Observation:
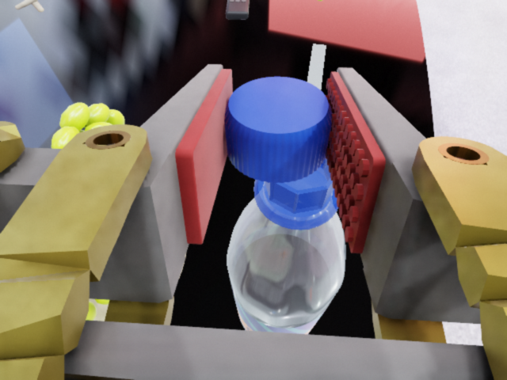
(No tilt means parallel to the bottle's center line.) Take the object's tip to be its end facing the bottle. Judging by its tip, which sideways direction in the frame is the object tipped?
Right
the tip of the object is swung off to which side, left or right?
right
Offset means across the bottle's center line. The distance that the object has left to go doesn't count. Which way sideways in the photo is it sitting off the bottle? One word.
left
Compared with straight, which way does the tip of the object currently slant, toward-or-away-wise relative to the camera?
Toward the camera
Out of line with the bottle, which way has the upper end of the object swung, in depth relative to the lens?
Away from the lens
